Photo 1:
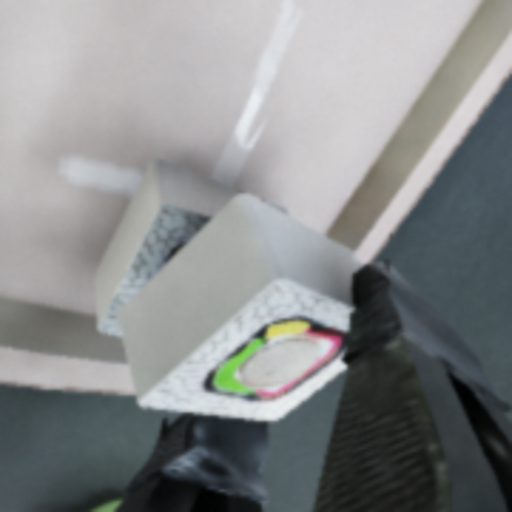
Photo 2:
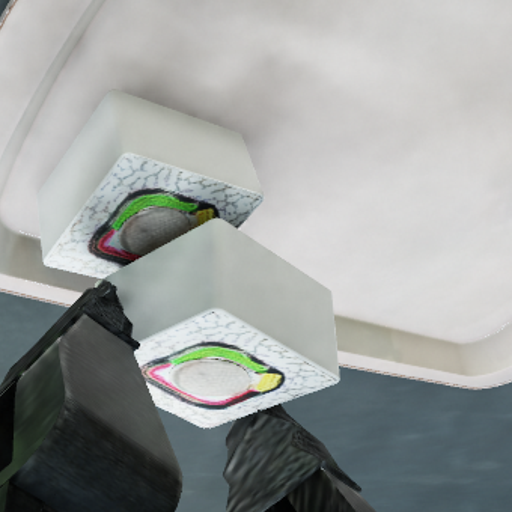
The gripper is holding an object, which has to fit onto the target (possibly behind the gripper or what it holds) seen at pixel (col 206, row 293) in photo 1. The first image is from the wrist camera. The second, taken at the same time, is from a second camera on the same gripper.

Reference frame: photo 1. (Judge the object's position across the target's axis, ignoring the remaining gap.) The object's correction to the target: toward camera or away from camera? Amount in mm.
Away from camera, 9.7 mm.

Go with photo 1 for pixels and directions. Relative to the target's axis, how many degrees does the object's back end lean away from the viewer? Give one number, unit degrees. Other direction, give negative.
14

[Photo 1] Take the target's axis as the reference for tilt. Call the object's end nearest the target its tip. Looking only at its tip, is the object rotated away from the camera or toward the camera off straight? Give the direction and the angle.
Toward the camera, 14°

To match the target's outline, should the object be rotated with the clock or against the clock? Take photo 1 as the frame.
against

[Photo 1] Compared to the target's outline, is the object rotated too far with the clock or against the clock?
with

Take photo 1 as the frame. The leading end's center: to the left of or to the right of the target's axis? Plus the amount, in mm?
Right, 8.4 mm

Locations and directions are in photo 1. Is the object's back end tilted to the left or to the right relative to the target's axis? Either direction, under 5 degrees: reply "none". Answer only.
none

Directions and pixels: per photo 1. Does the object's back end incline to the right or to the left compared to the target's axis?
Right

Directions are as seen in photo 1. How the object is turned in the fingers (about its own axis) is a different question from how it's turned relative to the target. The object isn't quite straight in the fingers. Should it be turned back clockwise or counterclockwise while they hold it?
It should be turned back counterclockwise, 5 degrees.

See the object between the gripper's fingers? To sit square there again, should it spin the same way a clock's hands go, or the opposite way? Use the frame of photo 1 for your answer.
It should spin the opposite way to a clock's hands, by 5°.
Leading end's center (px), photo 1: (244, 280)
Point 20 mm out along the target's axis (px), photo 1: (222, 353)
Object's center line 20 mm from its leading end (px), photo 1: (275, 359)
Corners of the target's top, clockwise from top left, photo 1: (162, 200), (314, 254), (241, 364), (93, 334)
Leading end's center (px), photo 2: (212, 285)
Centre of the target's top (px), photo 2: (154, 233)
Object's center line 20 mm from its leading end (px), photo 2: (210, 371)
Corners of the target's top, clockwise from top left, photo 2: (124, 152), (270, 198), (178, 299), (39, 267)
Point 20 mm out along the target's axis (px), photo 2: (171, 308)
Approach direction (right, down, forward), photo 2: [-0.18, -0.67, 0.72]
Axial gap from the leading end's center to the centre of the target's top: 11.0 mm
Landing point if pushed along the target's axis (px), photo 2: (201, 246)
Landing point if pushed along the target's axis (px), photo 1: (233, 250)
